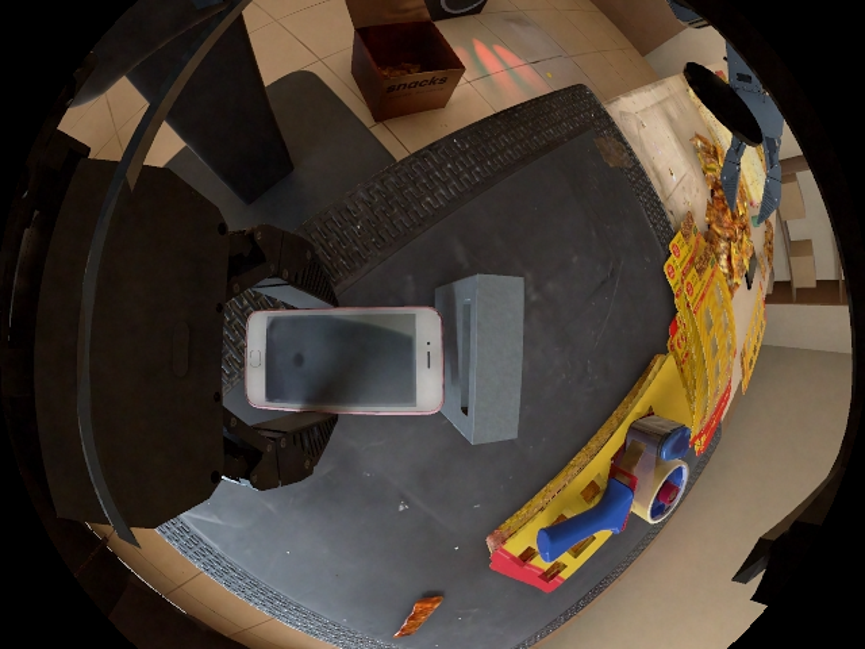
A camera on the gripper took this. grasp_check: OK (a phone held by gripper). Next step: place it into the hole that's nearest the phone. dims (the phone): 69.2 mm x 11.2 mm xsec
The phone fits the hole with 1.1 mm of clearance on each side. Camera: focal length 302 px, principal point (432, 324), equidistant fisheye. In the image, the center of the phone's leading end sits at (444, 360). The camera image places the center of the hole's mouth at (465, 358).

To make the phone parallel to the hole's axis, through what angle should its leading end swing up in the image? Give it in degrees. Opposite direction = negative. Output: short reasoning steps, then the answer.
Leading end at (444, 360)
50 mm back along its center line: (367, 360)
If it were straight, that would be at (365, 361)
The difference has a component of 0.7 px up in the image
At about 1.58 px/mm, that's 0.7 / 1.58 = 0.4 mm
Its back end leans asin(0.4 / 50) = 0° that way
Answer: 0

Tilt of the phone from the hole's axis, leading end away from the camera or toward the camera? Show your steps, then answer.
If it were straight, the phone would be seen about 73° from end-on
It's seen about 85° from end-on
Its back end leans 85 - 73 = 12° away from the camera, so its leading end points toward the camera
Answer: toward

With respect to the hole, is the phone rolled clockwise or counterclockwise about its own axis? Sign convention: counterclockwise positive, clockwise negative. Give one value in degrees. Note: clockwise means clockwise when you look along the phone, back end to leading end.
10
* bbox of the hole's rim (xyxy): [460, 298, 470, 417]
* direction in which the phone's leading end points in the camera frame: [1.00, -0.01, 0.05]
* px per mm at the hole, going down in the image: 1.6
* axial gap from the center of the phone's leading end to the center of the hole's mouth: 9.5 mm
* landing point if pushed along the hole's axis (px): (457, 359)
